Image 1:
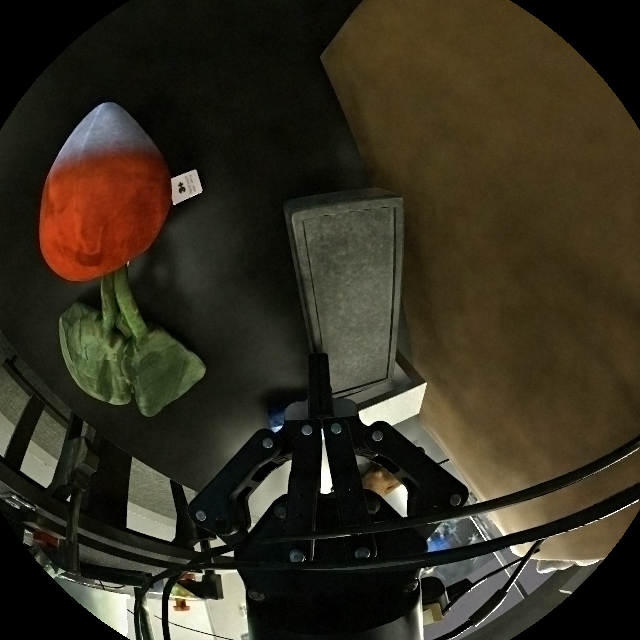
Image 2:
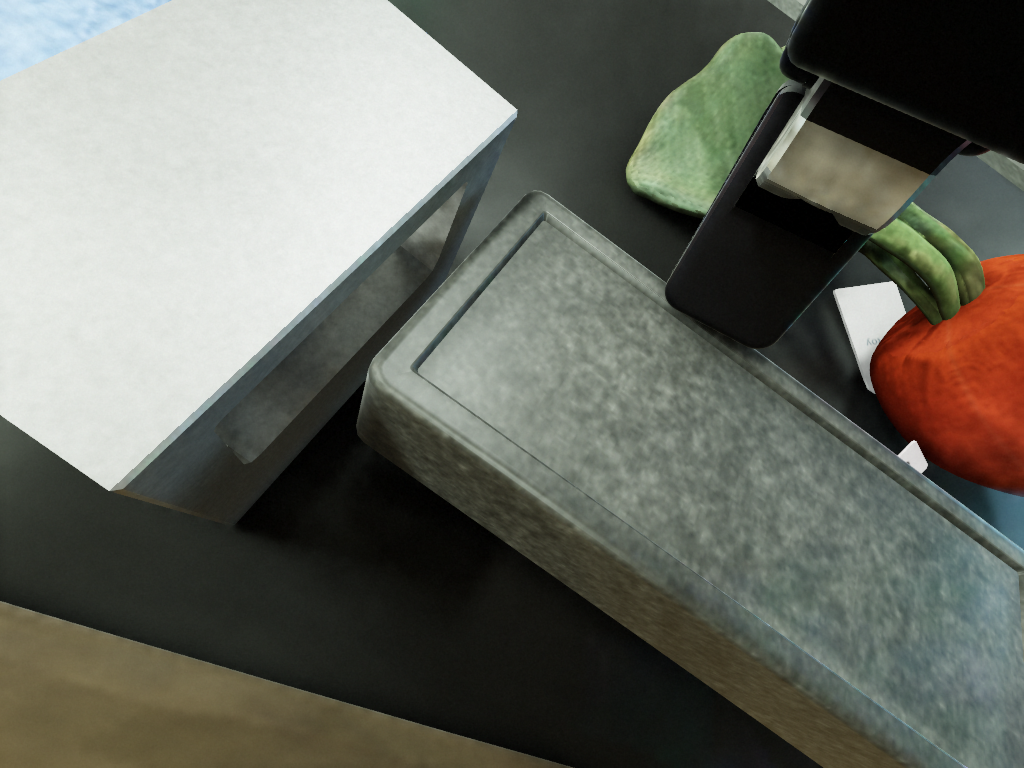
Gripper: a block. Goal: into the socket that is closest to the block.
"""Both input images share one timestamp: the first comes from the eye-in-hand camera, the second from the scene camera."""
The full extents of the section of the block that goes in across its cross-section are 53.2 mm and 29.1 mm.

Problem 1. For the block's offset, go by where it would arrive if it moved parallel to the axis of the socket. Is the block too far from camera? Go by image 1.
No
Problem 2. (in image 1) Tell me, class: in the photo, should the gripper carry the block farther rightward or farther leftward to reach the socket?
It should carry it farther rightward.
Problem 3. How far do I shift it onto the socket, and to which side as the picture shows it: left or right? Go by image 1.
14.8 mm to the right
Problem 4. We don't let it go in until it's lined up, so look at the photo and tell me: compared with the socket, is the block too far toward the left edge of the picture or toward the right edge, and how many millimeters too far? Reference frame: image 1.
Toward the left edge, 14.8 mm
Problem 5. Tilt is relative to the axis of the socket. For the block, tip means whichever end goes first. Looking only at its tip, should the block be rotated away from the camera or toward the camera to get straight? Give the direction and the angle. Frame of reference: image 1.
Toward the camera, 3°
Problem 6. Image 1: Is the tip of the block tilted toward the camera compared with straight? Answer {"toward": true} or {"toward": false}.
{"toward": false}
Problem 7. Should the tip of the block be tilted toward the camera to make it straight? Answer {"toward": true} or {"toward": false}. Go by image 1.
{"toward": true}
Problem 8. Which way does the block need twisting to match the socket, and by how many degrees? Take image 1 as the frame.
Counterclockwise, 5°
